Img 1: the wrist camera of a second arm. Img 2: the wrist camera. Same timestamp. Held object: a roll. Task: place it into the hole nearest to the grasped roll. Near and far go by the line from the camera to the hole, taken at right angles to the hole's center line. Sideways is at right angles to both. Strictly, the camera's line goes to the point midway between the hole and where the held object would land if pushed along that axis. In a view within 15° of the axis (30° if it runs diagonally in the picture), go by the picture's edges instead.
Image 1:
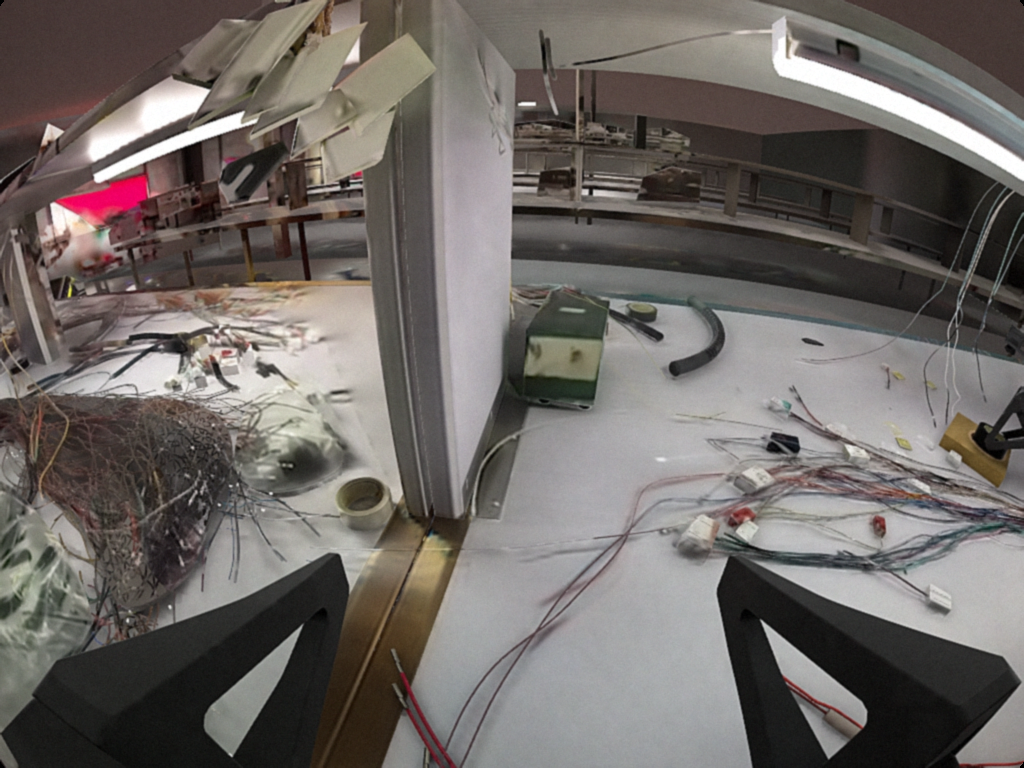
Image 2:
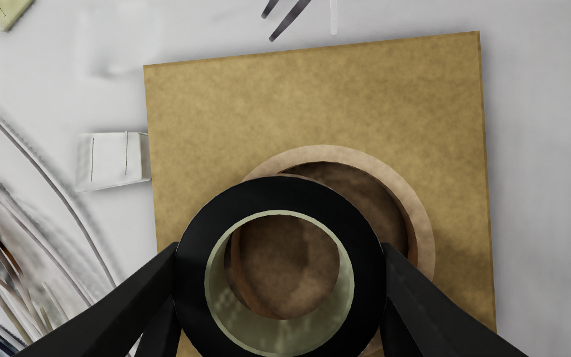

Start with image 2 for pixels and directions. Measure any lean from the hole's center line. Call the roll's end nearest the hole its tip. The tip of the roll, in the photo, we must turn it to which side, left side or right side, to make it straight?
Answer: right
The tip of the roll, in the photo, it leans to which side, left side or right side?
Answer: left
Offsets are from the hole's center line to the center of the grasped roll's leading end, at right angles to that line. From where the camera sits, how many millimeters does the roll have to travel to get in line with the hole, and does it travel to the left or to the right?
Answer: 13 mm, to the right
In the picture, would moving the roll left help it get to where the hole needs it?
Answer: No
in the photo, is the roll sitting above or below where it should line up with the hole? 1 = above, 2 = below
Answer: 2
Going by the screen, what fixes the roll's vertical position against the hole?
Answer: Bring it higher
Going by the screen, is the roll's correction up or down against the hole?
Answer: The correction is up on the screen.
